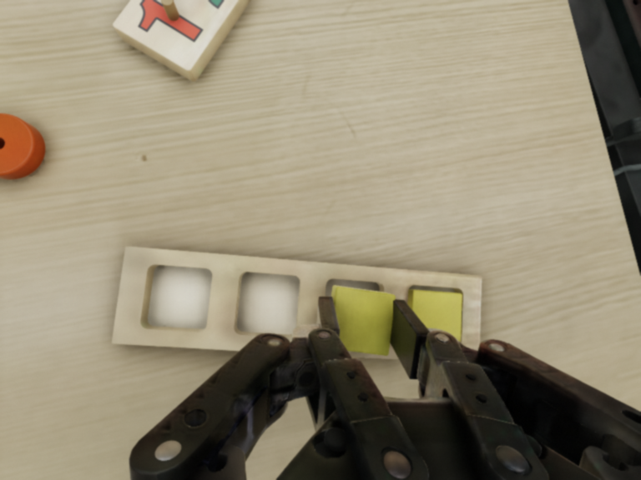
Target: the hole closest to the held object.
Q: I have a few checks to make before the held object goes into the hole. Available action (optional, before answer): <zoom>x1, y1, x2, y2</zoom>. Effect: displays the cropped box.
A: <zoom>300, 270, 410, 380</zoom>
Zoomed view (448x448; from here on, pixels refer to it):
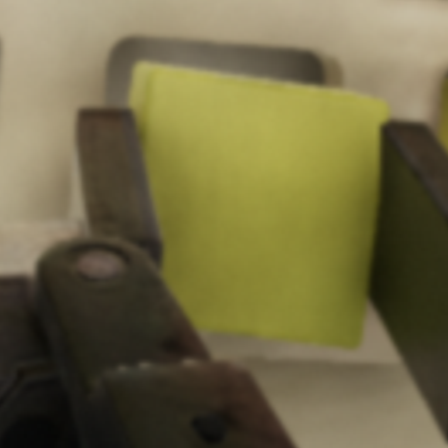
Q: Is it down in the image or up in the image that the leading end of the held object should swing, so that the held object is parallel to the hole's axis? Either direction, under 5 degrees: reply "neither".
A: neither
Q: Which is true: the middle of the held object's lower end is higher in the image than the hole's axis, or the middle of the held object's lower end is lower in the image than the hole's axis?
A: lower
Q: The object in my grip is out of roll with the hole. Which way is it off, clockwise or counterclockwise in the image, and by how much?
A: Clockwise, by 3°.
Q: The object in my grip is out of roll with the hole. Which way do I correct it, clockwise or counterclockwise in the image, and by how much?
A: Counterclockwise, by 3°.
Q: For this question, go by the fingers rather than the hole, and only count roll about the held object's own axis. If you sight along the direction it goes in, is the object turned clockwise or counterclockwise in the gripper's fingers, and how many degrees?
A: Clockwise, 6 degrees
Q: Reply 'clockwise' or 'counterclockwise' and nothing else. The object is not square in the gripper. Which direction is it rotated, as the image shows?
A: clockwise
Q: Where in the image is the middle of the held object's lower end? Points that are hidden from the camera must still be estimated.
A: (229, 189)
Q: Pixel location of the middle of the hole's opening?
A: (219, 166)
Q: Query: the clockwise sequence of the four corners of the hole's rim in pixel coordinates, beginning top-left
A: (108, 33), (344, 52), (329, 299), (89, 284)
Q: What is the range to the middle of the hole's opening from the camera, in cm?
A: 19.5 cm
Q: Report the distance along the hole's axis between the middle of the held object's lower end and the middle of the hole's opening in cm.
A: Hard to tell when looking along the axis: about 0.40 to 2.50 cm. A look from the side would settle it.
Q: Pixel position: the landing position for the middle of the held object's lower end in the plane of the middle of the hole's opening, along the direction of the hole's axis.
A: (207, 174)
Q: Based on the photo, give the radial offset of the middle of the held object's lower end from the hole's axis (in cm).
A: 0.21 cm
